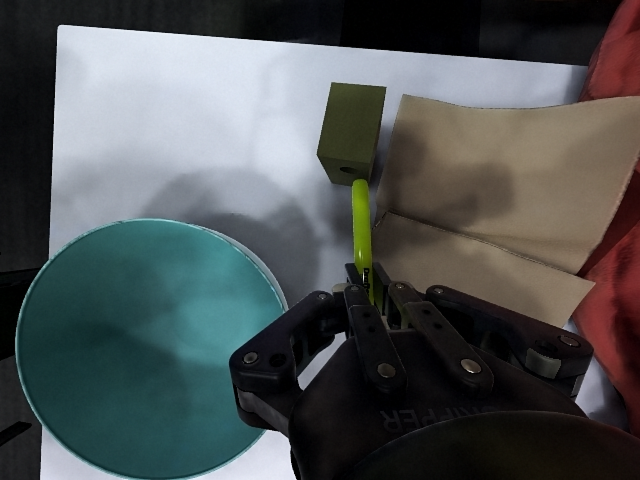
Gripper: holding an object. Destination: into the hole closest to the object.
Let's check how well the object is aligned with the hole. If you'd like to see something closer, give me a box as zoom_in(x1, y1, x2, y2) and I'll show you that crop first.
zoom_in(300, 160, 400, 260)
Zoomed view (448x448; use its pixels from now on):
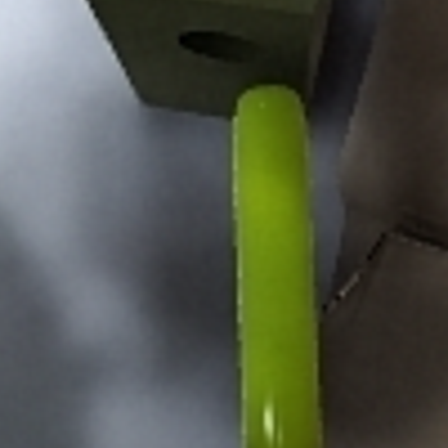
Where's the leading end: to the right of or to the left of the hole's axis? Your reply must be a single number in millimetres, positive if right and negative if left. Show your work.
Leading end at (267, 90), hole at (222, 47)
Gap along the axis ≈ 3.6 mm
Pushed straight in, it lands at (272, 68)
Its miss has a component of 53.3 px right
Scale that way ≈ 6.47 px/mm
Offset = 53.3 / 6.47 = 8.2 mm
=> 8.2
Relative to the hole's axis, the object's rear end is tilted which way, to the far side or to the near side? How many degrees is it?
0°
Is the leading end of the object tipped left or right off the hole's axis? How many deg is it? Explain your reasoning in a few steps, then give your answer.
Leading end at (267, 90)
50 mm back along its center line: (282, 406)
If it were straight, that would be at (201, 399)
The difference has a component of 80.5 px right
At about 6.36 px/mm, that's 80.5 / 6.36 = 12.7 mm
Its rear end leans asin(12.7 / 50) = 15° that way, so its leading end points left
=> left, 15°
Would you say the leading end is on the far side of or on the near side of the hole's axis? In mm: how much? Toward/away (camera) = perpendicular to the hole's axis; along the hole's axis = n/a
Hard to tell from this view: probably between 3.0 mm to the far side and 13.0 mm to the far side. I'd look again from closer, or from another side.
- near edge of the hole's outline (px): (224, 33)
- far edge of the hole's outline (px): (221, 60)
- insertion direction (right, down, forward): [0.21, -0.98, -0.03]
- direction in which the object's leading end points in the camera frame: [-0.05, -1.00, 0.00]
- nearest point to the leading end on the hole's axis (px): (217, 70)
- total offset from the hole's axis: 10.3 mm
